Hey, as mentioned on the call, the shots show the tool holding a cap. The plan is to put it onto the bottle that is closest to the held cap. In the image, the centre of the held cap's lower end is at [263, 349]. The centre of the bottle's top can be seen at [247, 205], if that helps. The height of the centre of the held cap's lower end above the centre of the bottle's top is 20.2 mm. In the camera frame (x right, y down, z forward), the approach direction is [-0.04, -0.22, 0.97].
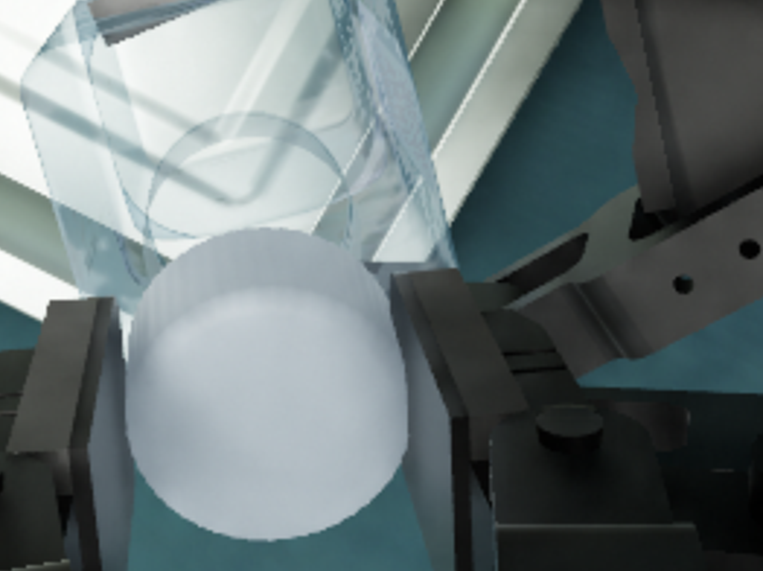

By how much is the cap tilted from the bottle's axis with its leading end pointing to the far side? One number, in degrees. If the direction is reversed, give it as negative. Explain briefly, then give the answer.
If it were straight, the cap would be seen about 19° from end-on
It's seen about 28° from end-on
Its back end leans 28 - 19 = 9° to the far side, so its leading end points to the near side
Final answer: -9
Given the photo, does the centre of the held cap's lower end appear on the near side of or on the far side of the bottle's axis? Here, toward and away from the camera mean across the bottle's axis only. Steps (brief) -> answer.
Leading end at [263, 349], bottle at [247, 205]
Gap along the axis ≈ 20.2 mm
Pushed straight on, it lands at [256, 294]
Its miss has a component of 89.7 px to the far side
Scale that way ≈ 8.01 px/mm
Offset = 89.7 / 8.01 = 11.2 mm
Final answer: Far side
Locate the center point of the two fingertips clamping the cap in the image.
[262, 396]
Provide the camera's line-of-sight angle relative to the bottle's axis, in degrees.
14 deg
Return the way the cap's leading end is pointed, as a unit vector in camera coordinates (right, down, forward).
[-0.05, -0.37, 0.93]
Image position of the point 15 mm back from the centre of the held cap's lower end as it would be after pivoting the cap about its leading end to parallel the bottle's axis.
[269, 399]
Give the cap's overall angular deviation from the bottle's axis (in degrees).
9 deg
